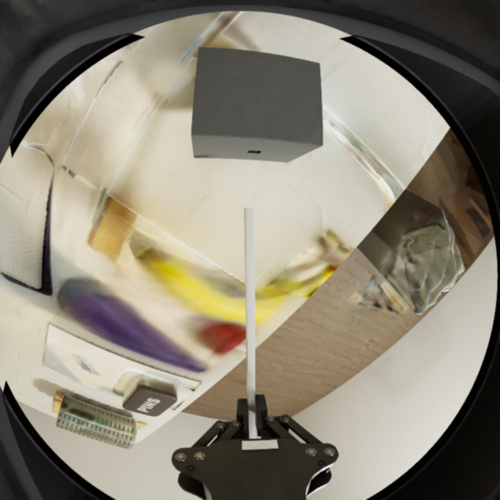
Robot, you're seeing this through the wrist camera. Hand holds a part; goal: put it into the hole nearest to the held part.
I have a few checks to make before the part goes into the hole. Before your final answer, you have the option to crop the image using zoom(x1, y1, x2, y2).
zoom(130, 90, 300, 260)
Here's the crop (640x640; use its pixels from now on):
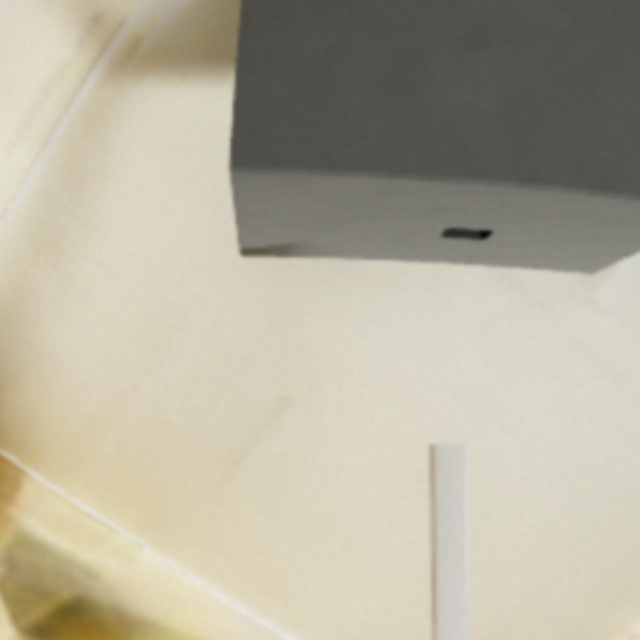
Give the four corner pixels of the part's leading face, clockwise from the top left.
(428, 444), (431, 444), (467, 444), (463, 444)
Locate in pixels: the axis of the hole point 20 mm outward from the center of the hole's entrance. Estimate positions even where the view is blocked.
(463, 356)
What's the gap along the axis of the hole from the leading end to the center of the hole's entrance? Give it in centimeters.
3.43 cm
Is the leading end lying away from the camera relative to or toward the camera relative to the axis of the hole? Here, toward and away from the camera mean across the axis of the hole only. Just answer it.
toward
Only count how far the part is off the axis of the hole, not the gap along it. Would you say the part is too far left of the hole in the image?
Yes
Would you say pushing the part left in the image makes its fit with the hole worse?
Yes
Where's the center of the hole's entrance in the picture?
(466, 234)
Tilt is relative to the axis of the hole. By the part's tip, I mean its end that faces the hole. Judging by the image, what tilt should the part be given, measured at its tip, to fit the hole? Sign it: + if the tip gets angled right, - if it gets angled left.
2.0°
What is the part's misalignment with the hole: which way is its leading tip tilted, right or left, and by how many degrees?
Left, 2.0 degrees
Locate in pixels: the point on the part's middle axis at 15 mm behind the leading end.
(448, 542)
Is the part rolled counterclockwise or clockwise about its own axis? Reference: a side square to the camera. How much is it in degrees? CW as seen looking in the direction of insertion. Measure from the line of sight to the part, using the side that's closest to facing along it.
Unclear from this view: somewhere between 35.0 degrees clockwise and 3.0 degrees clockwise. A closer look or another angle would help.
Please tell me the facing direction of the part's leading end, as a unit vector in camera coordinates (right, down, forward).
[-0.01, -0.99, -0.16]
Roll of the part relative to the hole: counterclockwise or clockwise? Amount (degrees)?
Can't tell exactly from this view: somewhere between 25.0 degrees clockwise and 7.0 degrees counterclockwise. I'd look again from closer, or from another side.
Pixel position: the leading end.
(447, 444)
